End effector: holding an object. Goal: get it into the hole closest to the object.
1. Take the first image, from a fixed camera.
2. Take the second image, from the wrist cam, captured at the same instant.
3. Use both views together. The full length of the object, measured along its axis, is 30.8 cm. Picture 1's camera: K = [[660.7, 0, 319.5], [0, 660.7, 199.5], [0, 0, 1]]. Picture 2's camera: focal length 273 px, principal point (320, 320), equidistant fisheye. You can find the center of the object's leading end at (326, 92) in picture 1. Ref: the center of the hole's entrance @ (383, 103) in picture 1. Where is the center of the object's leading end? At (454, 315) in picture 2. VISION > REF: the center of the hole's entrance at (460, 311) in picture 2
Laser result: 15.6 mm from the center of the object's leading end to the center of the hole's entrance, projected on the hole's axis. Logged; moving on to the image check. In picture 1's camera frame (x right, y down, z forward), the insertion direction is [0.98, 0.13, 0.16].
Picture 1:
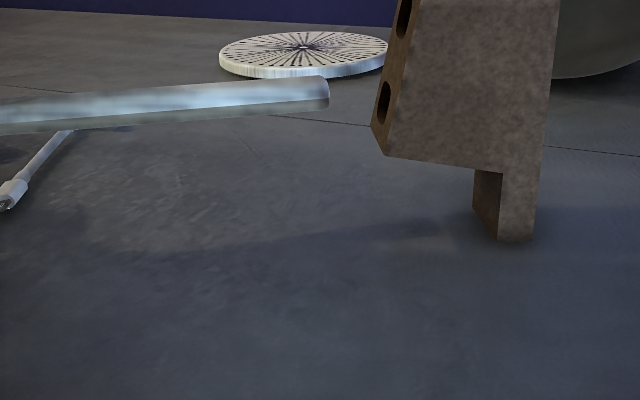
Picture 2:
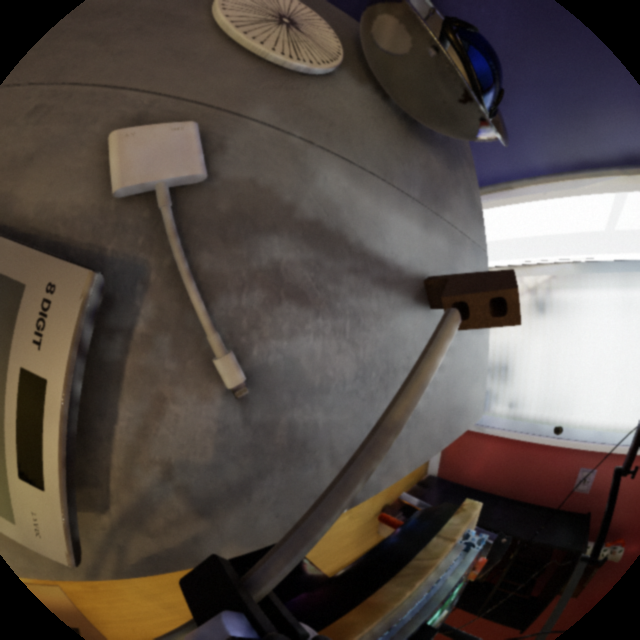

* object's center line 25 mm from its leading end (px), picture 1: (238, 101)
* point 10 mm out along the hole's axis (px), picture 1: (348, 97)
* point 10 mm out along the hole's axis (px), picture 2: (458, 318)
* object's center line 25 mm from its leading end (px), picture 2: (437, 344)
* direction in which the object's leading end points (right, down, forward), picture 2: [0.64, -0.60, 0.49]
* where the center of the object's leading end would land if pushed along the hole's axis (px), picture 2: (457, 303)
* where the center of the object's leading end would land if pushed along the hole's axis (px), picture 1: (379, 100)
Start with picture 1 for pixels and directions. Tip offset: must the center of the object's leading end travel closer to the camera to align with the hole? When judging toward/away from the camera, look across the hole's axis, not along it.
yes
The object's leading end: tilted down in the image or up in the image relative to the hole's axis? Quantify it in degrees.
14.4° up
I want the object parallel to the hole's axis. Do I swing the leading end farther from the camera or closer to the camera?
closer
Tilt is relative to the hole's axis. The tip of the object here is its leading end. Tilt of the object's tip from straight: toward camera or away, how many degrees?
Away, 5.2°
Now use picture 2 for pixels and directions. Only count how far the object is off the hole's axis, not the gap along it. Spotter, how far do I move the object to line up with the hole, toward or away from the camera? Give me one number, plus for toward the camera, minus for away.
-4.4 mm
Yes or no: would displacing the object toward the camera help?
No
